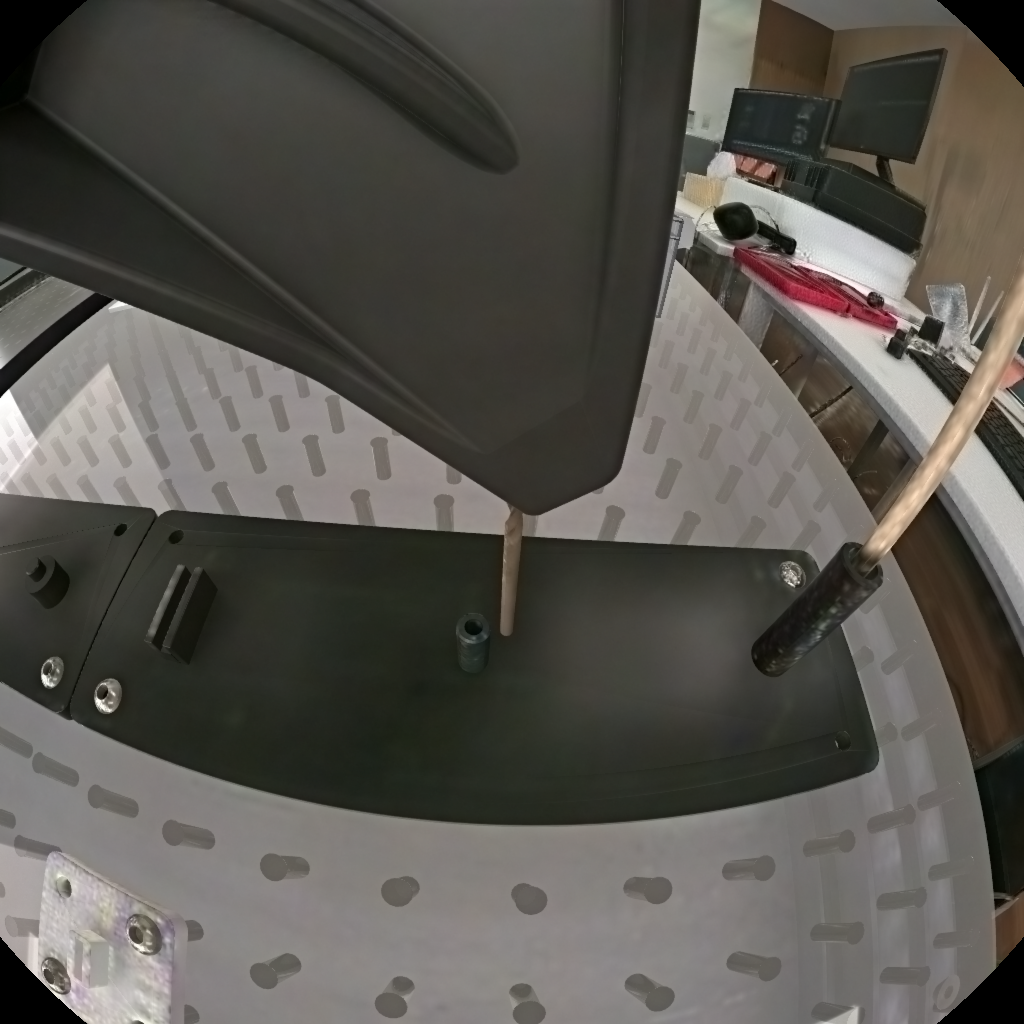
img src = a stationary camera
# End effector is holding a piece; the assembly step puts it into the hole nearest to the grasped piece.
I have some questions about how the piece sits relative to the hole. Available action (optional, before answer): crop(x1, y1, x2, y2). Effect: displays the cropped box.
crop(430, 510, 590, 670)
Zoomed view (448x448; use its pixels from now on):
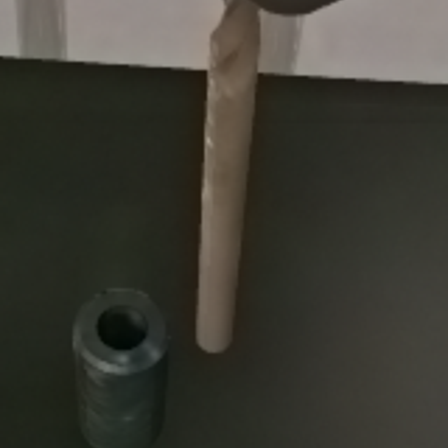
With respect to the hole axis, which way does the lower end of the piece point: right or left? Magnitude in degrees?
right, 2.0°
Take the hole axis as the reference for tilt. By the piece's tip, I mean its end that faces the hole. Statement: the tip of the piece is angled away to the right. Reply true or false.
true
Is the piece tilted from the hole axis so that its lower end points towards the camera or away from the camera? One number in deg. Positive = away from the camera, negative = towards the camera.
+2.1
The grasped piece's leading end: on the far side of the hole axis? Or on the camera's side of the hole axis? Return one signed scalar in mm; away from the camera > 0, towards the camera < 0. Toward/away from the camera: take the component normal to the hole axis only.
-0.4
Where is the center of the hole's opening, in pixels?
(122, 327)
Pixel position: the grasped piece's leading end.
(213, 338)
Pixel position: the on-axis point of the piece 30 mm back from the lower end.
(232, 53)
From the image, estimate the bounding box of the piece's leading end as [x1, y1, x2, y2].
[196, 322, 231, 354]
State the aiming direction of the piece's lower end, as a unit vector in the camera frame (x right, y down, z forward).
[-0.04, 0.65, 0.76]
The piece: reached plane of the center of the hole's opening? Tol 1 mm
yes
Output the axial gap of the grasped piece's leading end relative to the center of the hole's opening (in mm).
0.3 mm
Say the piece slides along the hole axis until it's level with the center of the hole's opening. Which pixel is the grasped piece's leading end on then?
(213, 340)
